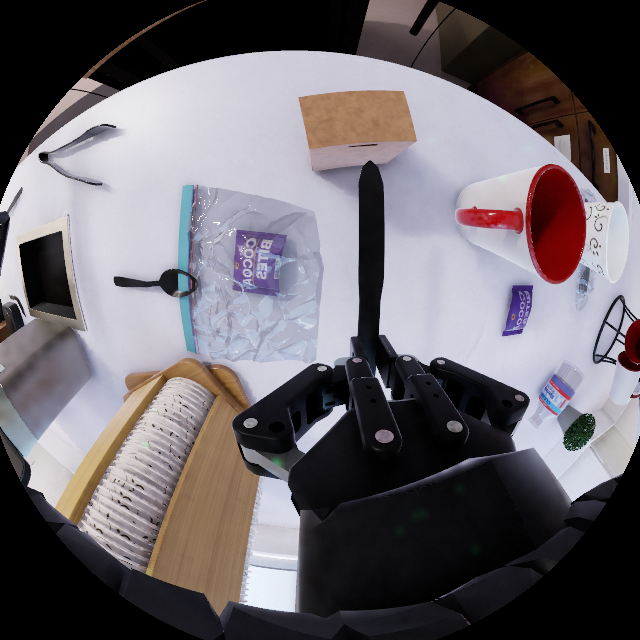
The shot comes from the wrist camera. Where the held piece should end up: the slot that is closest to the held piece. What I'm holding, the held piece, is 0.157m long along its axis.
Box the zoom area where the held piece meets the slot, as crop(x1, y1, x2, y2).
crop(310, 100, 440, 230)
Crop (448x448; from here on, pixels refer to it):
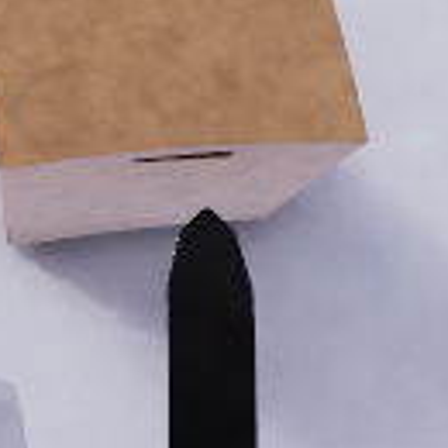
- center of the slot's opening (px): [181, 158]
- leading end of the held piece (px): [207, 207]
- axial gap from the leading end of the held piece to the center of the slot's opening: 11.2 mm
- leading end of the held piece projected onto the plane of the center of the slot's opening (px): [196, 152]
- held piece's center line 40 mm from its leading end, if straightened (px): [242, 415]
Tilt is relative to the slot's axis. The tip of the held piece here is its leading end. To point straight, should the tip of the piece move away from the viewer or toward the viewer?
toward
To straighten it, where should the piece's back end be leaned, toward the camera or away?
It should be leaned away from the camera.
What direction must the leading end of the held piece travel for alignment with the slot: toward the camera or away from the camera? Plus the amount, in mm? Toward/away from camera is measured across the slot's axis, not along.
Unclear from this view: probably between 1.0 mm toward and 9.0 mm away. I'd look again from closer, or from another side.
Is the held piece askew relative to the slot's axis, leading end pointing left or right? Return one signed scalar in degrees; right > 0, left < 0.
+8.1
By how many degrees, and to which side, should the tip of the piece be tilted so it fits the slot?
8.1° to the left
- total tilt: 10.0°
